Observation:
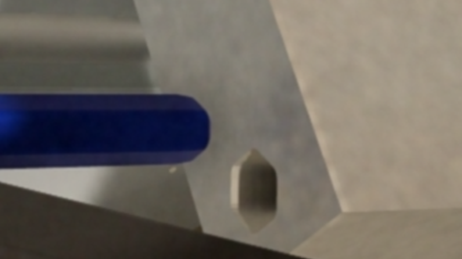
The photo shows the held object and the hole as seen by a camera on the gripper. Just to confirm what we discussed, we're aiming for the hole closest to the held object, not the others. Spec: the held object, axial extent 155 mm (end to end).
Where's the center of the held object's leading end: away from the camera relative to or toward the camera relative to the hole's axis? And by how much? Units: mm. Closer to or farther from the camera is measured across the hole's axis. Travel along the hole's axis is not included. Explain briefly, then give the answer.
Leading end at (200, 128), hole at (253, 191)
Gap along the axis ≈ 5.0 mm
Pushed straight in, it lands at (242, 128)
Its miss has a component of 9.3 px away from the camera
Scale that way ≈ 6.17 px/mm
Offset = 9.3 / 6.17 = 1.5 mm
Answer: away, 1.5 mm
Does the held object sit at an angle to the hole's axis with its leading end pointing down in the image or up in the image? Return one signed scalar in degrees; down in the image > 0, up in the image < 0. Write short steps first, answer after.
Leading end at (200, 128)
10 mm back along its center line: (112, 129)
If it were straight, that would be at (110, 129)
The difference has a component of 0.6 px down in the image
At about 10.9 px/mm, that's 0.6 / 10.9 = 0.1 mm
Its tail end leans asin(0.1 / 10) = 1° that way, so its leading end points up in the image
Answer: -1
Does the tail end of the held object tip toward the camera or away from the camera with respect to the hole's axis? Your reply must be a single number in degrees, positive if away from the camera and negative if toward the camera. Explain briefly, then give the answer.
If it were straight, the held object would be seen about 55° from end-on
It's seen about 53° from end-on
Its tail end leans 55 - 53 = 2° toward the camera, so its leading end points away from the camera
Answer: -2
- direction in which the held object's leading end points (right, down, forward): [0.82, 0.05, 0.57]
